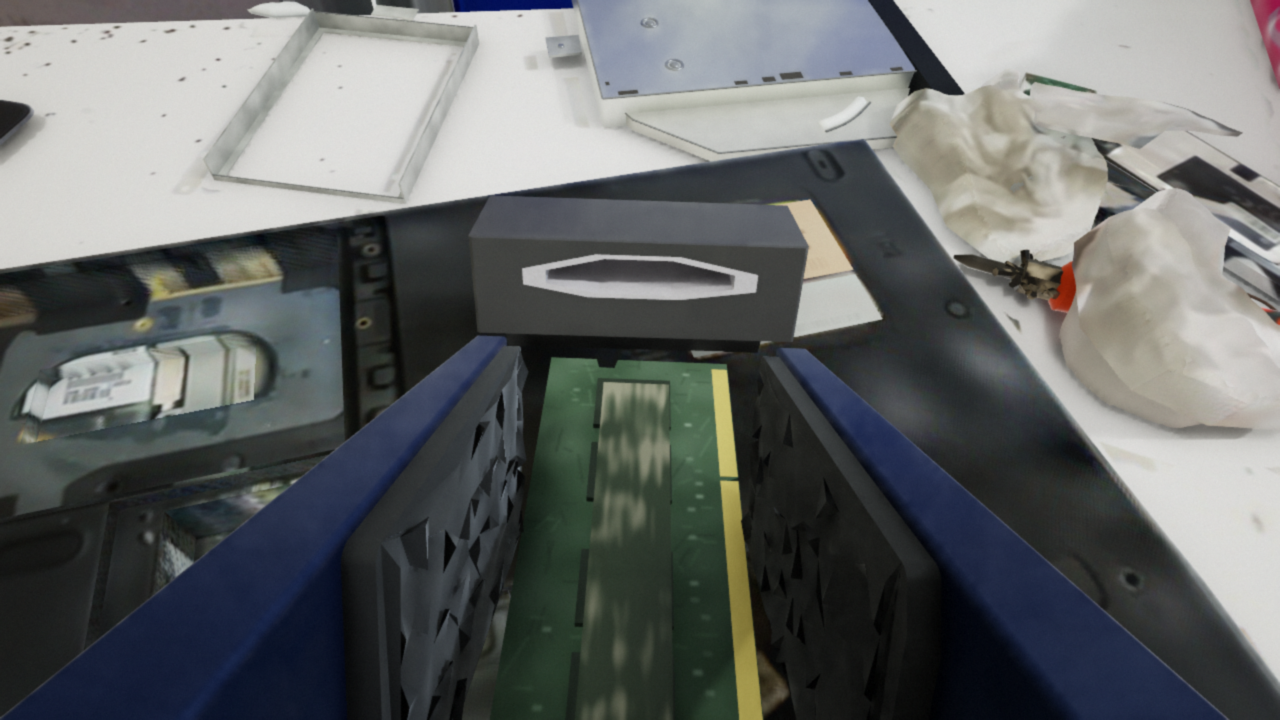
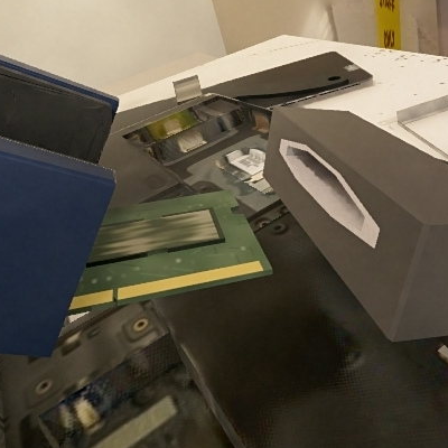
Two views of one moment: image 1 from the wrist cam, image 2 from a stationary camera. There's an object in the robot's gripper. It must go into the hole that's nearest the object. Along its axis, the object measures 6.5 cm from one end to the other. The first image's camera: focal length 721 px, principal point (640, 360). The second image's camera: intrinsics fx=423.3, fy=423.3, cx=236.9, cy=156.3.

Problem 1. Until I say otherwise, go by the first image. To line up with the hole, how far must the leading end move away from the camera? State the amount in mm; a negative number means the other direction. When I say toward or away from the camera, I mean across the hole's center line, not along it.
-10
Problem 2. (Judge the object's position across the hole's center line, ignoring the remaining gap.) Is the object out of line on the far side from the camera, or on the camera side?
On the far side from the camera, 10 mm.
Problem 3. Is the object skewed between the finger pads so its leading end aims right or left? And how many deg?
Right, 0.1°
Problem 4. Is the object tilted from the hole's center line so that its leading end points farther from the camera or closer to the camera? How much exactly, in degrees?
Closer, 10.3°
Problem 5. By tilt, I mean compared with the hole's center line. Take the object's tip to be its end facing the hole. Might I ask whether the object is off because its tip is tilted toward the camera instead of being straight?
Yes
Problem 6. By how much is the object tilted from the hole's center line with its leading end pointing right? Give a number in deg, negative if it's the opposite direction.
1.2
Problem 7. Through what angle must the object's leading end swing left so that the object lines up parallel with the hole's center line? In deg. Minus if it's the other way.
1.2
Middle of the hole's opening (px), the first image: (640, 277)
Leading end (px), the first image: (639, 363)
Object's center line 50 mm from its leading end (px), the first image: (629, 655)
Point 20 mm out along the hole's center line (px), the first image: (640, 334)
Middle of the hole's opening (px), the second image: (318, 179)
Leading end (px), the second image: (248, 225)
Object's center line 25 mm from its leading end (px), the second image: (112, 249)
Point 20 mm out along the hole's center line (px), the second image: (216, 178)
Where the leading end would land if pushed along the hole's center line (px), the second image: (309, 223)
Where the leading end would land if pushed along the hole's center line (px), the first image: (639, 326)
